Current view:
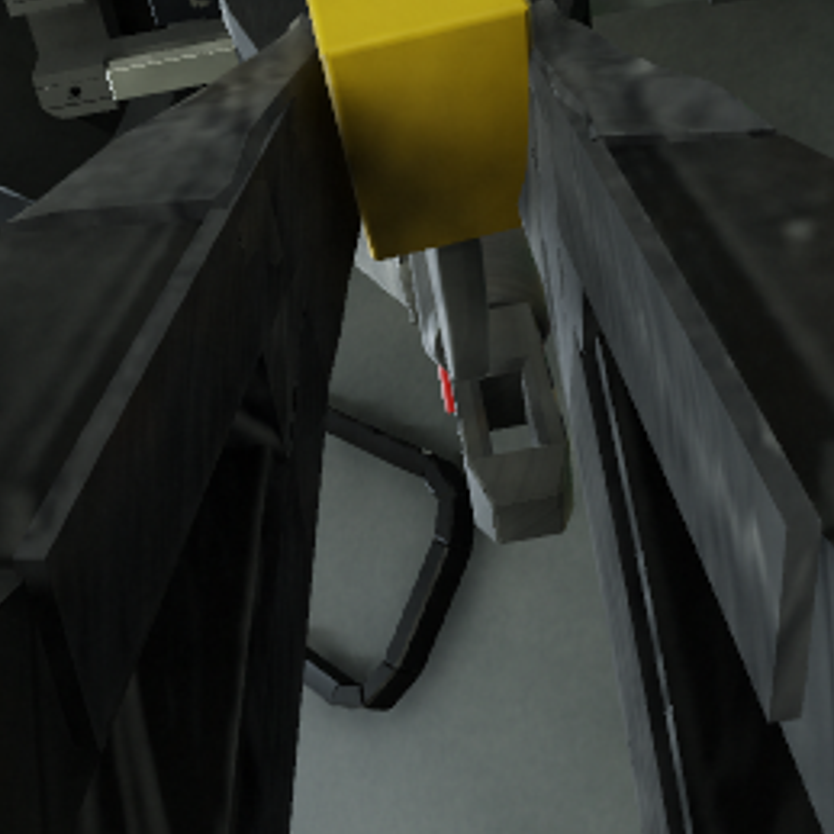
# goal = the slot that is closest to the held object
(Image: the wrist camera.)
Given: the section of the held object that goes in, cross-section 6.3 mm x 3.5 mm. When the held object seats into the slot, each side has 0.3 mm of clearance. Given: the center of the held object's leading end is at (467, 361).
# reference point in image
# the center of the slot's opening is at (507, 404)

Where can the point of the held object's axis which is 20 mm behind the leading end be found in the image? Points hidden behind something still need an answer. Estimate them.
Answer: (450, 241)
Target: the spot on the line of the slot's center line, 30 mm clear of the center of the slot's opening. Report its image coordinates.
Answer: (469, 119)
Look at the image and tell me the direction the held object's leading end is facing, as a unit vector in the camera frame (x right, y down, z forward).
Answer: [0.13, 0.57, 0.81]
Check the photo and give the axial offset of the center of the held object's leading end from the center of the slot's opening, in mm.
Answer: 3.5 mm
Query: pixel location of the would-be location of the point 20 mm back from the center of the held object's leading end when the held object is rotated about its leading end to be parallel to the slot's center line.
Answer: (439, 176)
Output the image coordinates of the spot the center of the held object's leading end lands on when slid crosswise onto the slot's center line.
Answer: (503, 376)
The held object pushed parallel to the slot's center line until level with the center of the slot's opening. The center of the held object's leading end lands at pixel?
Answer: (472, 389)
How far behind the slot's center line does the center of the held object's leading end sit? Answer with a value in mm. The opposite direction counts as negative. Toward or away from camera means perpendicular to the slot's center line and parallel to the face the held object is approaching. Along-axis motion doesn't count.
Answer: 2.6
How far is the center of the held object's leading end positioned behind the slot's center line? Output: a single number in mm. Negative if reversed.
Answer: 2.6
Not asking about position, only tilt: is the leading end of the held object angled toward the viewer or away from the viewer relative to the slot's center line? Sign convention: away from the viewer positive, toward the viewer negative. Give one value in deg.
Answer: 20
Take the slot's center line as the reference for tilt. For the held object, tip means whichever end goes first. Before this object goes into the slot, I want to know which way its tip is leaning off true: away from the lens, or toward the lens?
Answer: Away from the lens
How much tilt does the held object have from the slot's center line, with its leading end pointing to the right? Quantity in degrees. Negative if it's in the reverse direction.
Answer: -1
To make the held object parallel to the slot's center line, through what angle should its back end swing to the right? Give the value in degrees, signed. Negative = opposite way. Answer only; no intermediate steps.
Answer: -1
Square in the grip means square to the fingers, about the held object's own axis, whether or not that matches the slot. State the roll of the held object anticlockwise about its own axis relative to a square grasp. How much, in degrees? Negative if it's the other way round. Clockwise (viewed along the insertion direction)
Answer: 11
